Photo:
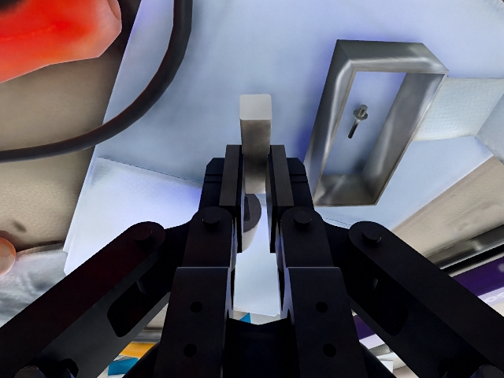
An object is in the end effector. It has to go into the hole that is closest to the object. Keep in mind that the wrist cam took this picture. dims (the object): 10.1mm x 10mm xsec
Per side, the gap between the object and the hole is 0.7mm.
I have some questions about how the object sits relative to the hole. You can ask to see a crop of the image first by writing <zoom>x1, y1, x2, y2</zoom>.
<zoom>180, 130, 290, 240</zoom>
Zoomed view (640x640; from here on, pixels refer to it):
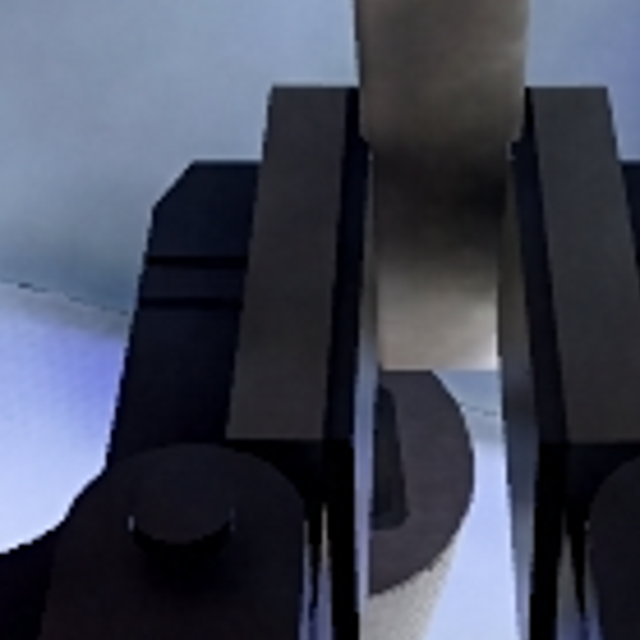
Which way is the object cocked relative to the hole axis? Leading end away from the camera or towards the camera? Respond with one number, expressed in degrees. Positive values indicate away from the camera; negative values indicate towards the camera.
2.3
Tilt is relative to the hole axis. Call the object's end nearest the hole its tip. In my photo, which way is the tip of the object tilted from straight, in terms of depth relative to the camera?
Away from the camera
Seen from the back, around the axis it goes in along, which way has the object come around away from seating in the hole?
Clockwise
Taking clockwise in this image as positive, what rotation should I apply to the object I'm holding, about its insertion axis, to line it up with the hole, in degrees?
-6.1°
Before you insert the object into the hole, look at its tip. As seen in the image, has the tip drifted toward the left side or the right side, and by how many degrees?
The right side, 6.4 degrees
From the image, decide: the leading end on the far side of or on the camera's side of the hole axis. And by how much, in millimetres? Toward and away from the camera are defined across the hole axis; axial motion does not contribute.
far side, 3.4 mm
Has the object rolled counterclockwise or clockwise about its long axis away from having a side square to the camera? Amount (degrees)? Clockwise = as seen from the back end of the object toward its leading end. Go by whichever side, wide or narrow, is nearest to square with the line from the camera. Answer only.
counterclockwise, 0.8°
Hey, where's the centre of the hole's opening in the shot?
(323, 459)
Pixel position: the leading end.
(440, 311)
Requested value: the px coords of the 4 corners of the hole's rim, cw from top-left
(253, 405), (379, 397), (393, 514), (264, 524)
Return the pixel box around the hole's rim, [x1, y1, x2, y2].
[253, 397, 393, 524]
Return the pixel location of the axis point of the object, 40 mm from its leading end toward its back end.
(440, 17)
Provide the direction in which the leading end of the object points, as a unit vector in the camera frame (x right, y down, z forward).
[0.01, 0.43, 0.90]
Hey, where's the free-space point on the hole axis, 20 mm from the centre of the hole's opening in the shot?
(339, 360)
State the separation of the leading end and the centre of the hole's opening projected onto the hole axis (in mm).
25.2 mm
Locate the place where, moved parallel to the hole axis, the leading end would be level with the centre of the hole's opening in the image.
(408, 441)
